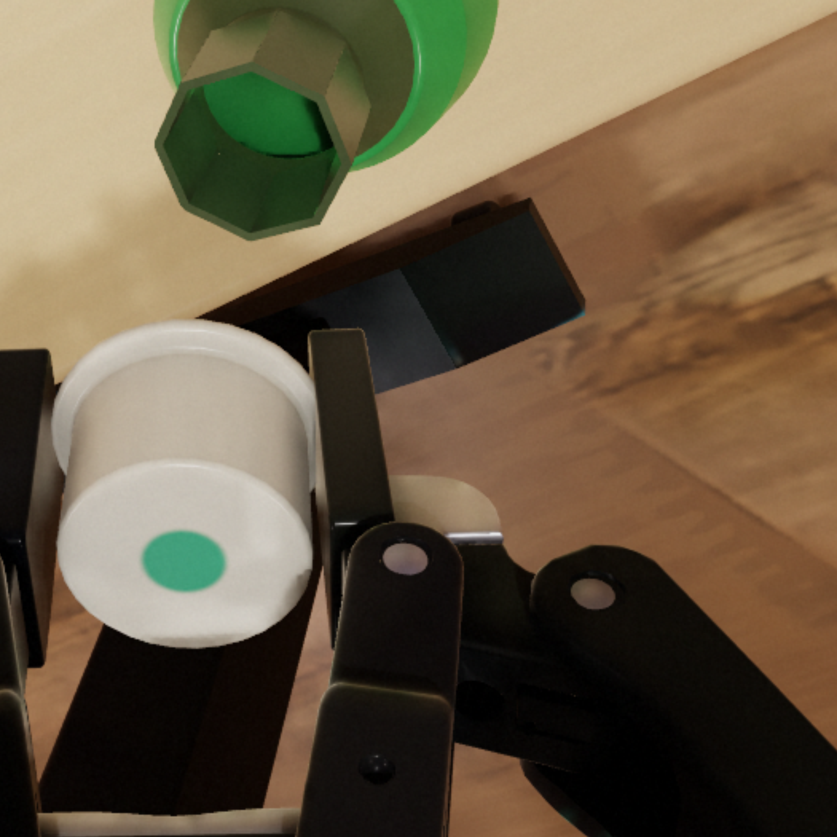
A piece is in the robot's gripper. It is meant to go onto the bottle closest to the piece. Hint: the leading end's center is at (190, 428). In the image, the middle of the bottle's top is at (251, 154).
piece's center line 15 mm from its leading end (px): (185, 510)
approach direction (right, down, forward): [0.28, -0.46, 0.84]
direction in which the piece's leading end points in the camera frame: [0.07, -0.52, 0.85]

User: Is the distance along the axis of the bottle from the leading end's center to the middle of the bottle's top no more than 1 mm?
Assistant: no
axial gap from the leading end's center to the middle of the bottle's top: 40 mm
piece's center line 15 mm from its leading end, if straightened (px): (160, 503)
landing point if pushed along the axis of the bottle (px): (253, 271)

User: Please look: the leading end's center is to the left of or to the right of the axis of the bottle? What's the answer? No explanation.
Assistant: right

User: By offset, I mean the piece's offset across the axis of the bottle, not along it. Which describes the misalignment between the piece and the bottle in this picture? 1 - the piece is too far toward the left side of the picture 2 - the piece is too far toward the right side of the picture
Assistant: 2

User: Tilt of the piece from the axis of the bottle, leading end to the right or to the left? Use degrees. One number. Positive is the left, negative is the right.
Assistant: 12

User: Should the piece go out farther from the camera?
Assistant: No

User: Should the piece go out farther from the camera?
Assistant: No

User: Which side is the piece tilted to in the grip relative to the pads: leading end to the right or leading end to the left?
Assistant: right
